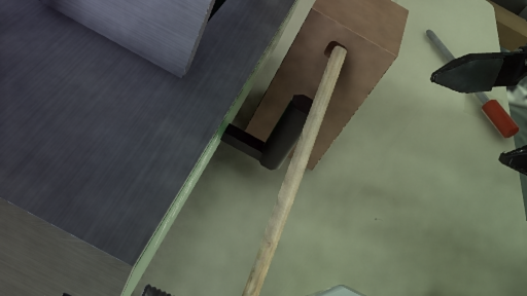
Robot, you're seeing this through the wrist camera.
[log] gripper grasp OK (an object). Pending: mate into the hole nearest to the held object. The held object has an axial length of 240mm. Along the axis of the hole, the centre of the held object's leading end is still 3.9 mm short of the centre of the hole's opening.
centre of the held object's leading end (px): (339, 51)
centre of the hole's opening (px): (335, 51)
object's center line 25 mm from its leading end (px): (328, 80)
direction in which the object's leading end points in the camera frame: [0.32, -0.76, 0.56]
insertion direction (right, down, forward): [0.31, -0.62, 0.72]
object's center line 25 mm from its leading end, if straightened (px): (330, 72)
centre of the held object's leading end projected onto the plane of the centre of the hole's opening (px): (340, 48)
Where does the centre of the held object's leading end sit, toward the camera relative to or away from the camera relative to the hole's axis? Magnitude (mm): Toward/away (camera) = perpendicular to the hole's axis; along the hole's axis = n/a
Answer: 3.7 mm toward
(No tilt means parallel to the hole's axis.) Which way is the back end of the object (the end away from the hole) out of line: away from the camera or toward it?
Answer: Away from the camera
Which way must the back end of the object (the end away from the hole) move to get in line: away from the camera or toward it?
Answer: Toward it
